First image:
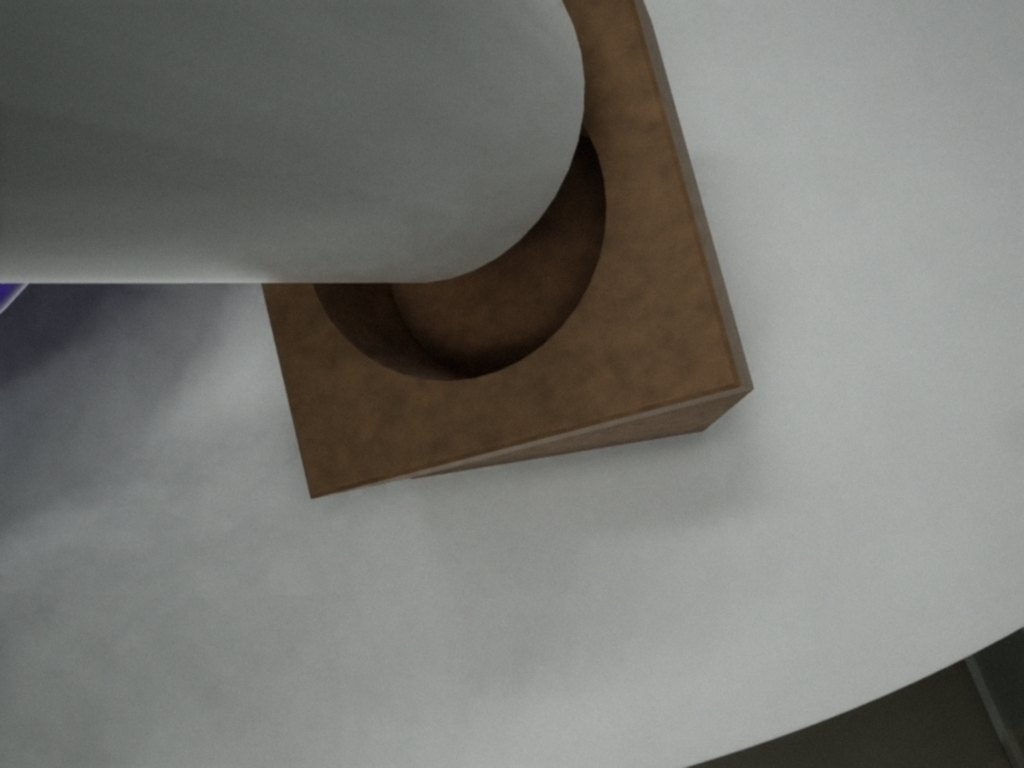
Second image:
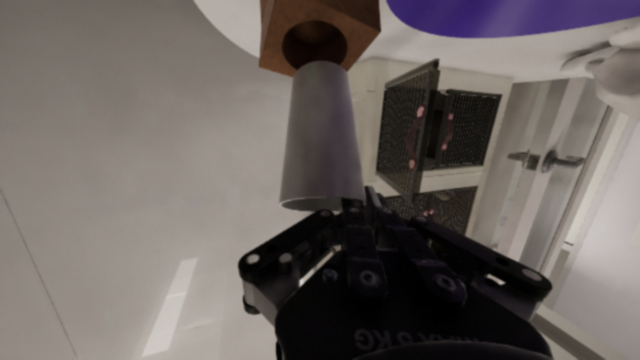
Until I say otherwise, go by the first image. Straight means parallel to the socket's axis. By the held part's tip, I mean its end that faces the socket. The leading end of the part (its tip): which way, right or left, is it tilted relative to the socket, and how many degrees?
Right, 4.7°
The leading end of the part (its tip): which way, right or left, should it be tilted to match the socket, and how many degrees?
Left, 4.7°
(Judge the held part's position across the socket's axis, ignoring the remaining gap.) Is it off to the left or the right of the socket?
right
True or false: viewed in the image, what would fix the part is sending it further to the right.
False
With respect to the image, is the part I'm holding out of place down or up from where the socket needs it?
up
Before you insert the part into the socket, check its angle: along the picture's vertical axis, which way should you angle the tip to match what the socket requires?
Down
